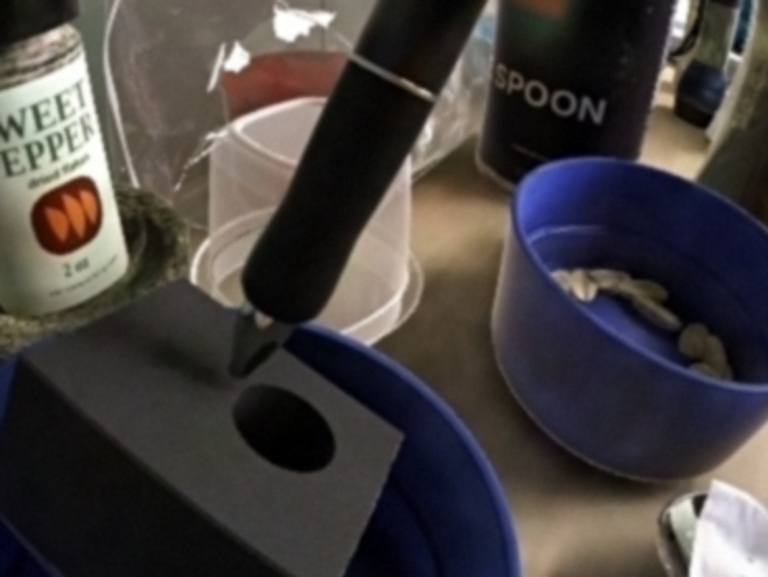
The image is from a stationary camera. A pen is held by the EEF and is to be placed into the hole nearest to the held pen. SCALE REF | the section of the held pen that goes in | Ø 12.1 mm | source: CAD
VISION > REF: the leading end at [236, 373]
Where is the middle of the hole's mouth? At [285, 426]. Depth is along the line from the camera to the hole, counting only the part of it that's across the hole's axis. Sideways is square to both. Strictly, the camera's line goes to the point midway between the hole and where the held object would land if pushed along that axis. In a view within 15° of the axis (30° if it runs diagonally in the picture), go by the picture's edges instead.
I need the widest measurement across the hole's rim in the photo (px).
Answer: 115 px
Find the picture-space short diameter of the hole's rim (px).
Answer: 71 px
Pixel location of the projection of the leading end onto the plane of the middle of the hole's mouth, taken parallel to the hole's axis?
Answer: [229, 385]
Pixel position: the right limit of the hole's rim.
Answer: [333, 456]
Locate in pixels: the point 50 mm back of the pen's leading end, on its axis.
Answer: [407, 49]
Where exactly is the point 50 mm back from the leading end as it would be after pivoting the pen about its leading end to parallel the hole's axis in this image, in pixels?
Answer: [417, 55]
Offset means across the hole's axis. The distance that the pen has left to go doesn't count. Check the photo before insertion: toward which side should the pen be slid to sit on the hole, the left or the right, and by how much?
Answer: The right, 10.2 mm
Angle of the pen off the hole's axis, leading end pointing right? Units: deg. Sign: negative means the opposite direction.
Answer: 1
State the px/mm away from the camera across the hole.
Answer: 4.2
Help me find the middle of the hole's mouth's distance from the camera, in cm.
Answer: 8.3 cm
